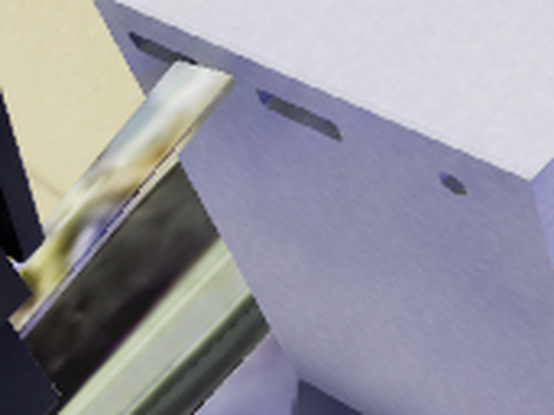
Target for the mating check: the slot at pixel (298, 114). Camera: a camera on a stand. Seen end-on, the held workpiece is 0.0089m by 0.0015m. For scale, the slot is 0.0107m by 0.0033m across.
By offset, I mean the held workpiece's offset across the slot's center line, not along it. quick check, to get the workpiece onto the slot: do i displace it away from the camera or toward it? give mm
toward the camera, 4 mm

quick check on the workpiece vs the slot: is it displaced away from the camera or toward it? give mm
away from the camera, 4 mm

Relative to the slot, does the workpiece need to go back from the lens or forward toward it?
Forward toward the lens, 4 mm.

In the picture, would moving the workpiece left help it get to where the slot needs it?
No

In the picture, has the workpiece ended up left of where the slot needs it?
Yes

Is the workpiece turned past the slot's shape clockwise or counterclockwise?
counterclockwise

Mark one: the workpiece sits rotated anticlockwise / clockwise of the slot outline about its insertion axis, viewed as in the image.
anticlockwise
